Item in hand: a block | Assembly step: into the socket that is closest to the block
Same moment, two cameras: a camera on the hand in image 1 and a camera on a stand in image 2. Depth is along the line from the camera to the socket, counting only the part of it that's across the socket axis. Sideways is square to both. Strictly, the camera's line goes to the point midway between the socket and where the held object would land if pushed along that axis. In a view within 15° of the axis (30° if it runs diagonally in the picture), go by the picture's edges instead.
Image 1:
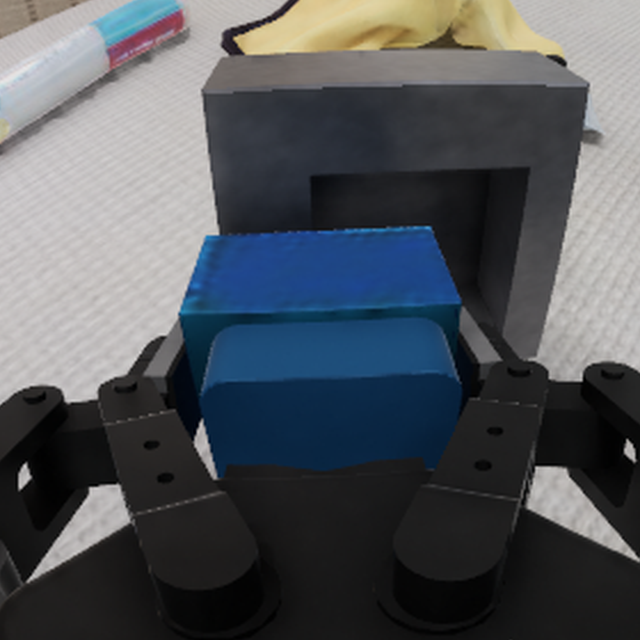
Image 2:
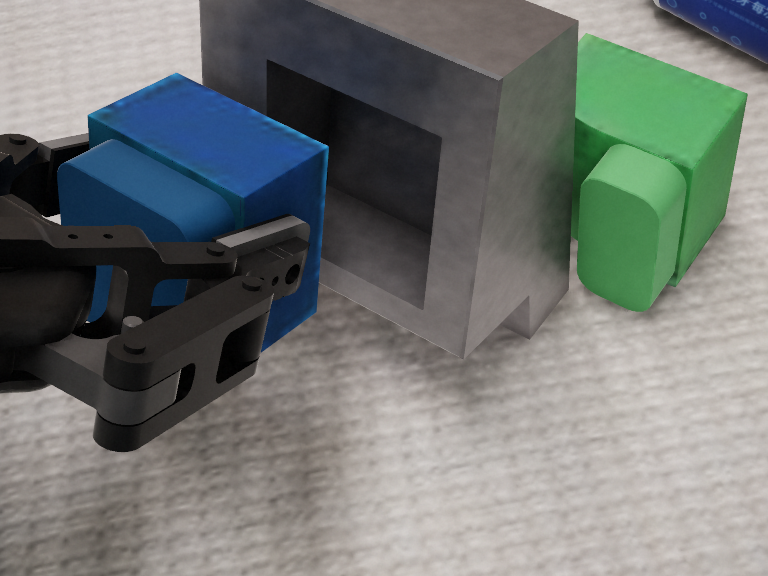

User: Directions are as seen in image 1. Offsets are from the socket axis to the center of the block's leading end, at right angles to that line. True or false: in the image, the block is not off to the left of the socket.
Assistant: False
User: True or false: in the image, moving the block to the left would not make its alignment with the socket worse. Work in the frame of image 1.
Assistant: False
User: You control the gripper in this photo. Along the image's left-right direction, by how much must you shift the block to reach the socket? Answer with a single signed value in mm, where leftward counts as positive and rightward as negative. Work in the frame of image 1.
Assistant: -32.3 mm
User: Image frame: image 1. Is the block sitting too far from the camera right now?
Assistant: Yes
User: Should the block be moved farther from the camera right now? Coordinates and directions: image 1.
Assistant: No
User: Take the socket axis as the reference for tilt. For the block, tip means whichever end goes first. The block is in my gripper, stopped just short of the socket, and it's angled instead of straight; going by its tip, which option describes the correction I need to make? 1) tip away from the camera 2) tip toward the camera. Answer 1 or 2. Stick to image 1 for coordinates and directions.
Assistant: 2
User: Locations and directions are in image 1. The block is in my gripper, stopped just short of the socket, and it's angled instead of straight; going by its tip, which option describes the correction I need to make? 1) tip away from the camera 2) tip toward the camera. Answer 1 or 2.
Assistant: 2
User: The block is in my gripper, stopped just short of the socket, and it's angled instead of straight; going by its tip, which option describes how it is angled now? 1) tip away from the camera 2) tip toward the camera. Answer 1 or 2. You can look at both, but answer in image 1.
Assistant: 1
